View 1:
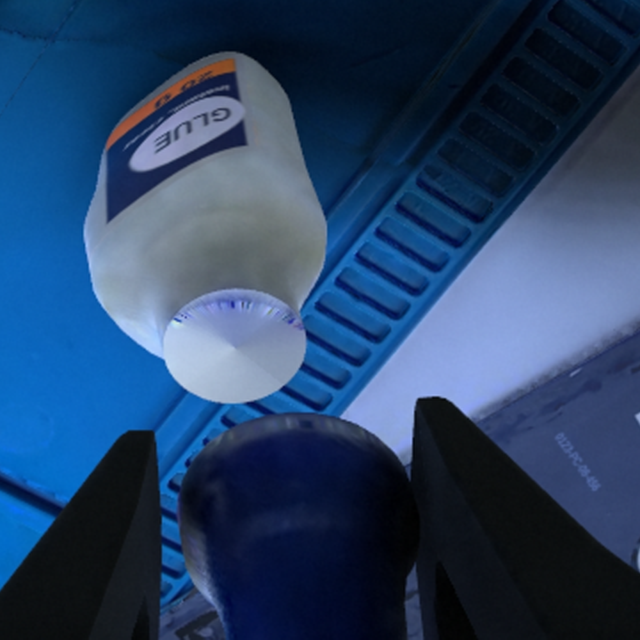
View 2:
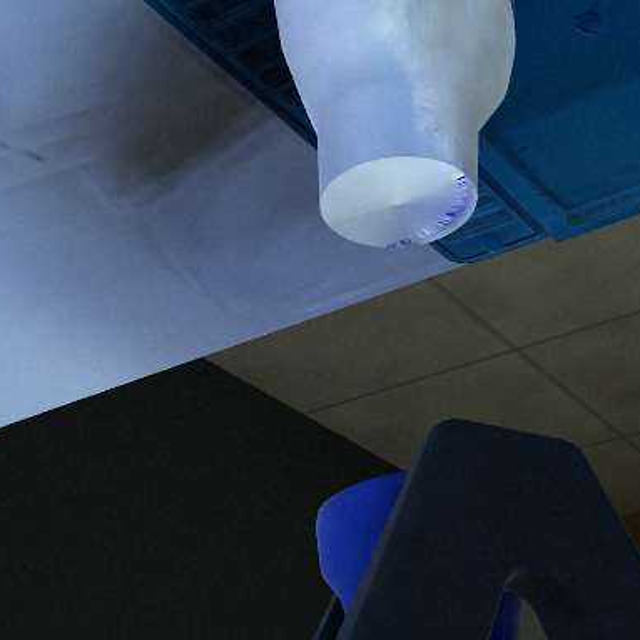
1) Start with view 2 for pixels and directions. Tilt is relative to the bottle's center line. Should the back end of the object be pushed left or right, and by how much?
Left, 3°
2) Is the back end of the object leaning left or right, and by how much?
Right, 3°
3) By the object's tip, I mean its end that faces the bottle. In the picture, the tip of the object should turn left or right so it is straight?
right
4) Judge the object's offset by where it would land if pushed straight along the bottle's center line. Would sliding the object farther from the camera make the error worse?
Yes
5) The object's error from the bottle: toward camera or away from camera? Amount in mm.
Away from camera, 5.2 mm.
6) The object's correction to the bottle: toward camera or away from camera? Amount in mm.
Toward camera, 5.2 mm.
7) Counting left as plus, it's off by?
-1.6 mm
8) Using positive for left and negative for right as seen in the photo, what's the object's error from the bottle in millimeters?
-1.6 mm
